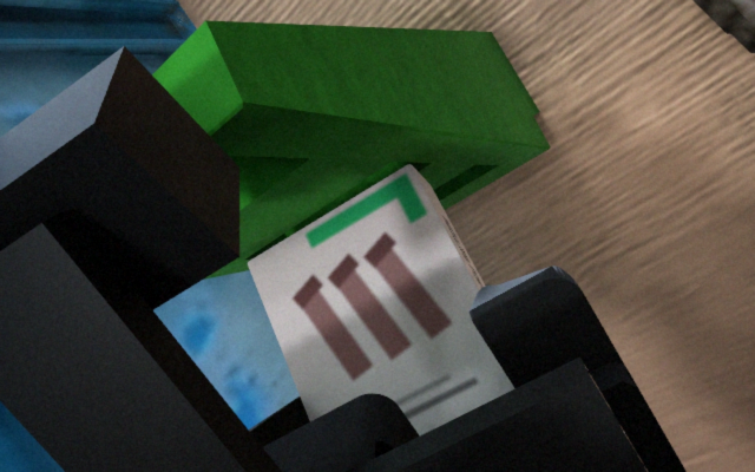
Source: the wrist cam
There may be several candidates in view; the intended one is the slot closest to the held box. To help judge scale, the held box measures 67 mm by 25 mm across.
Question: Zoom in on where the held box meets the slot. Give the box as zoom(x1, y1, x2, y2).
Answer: zoom(110, 0, 580, 470)
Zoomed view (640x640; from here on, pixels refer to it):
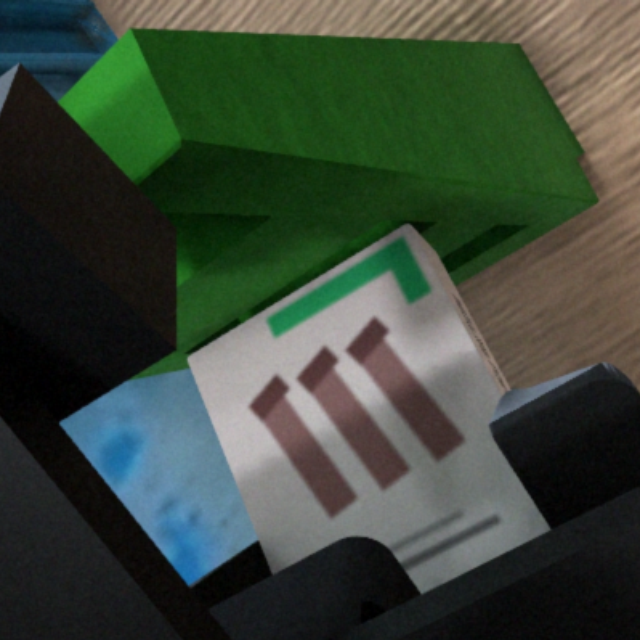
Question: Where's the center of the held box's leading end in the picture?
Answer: (312, 302)
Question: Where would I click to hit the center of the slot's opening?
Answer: (307, 289)
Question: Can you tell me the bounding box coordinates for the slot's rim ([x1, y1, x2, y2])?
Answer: [182, 220, 438, 354]
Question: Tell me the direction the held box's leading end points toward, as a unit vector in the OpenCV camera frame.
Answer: [-0.42, -0.85, 0.33]
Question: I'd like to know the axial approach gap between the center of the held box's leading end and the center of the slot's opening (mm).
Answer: 3.7 mm
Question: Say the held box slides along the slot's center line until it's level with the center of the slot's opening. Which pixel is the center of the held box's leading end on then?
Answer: (306, 289)
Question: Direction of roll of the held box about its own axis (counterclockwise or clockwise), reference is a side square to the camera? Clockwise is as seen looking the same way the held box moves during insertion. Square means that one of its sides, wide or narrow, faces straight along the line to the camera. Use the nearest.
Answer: Counterclockwise
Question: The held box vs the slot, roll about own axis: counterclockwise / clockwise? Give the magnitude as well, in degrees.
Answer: Clockwise, 16.9 degrees
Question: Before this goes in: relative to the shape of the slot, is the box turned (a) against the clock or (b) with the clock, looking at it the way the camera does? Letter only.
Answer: b
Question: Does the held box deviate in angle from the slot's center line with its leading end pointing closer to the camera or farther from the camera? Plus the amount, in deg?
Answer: Farther, 10.3 degrees
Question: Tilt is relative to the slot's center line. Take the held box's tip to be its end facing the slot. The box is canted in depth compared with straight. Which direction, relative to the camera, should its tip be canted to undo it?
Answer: Toward the camera
